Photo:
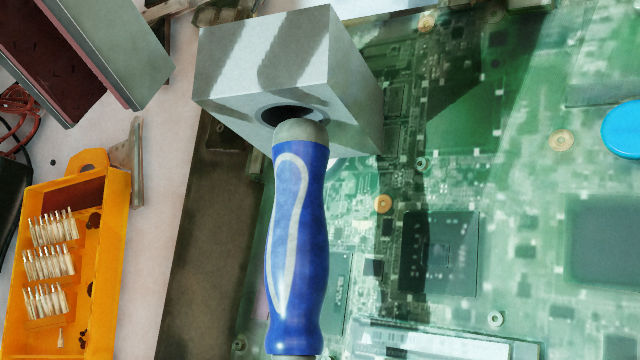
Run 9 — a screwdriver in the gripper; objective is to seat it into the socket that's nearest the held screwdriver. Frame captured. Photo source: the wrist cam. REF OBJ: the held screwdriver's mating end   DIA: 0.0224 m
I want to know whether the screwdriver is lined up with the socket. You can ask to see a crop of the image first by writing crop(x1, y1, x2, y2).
crop(130, 70, 420, 360)
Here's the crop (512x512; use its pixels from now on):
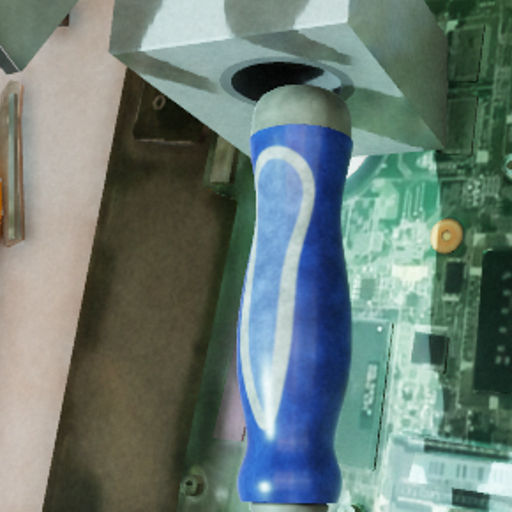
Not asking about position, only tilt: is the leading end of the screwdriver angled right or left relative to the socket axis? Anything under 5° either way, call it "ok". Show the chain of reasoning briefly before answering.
Leading end at (303, 92)
50 mm back along its center line: (295, 310)
If it were straight, that would be at (291, 310)
The difference has a component of 4.6 px right
At about 4.72 px/mm, that's 4.6 / 4.72 = 1.0 mm
Its rear end leans asin(1.0 / 50) = 1° that way, so its leading end points left
Answer: ok
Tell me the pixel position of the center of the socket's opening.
(287, 85)
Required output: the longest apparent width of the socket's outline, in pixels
112 px
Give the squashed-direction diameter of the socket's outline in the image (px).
45 px
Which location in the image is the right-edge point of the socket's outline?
(343, 89)
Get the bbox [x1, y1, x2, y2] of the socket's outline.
[231, 61, 343, 107]
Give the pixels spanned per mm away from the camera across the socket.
1.8
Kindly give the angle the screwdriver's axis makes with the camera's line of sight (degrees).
67°
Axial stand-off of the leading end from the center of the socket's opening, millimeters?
0.9 mm
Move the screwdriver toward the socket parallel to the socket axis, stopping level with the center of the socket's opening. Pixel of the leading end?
(303, 89)
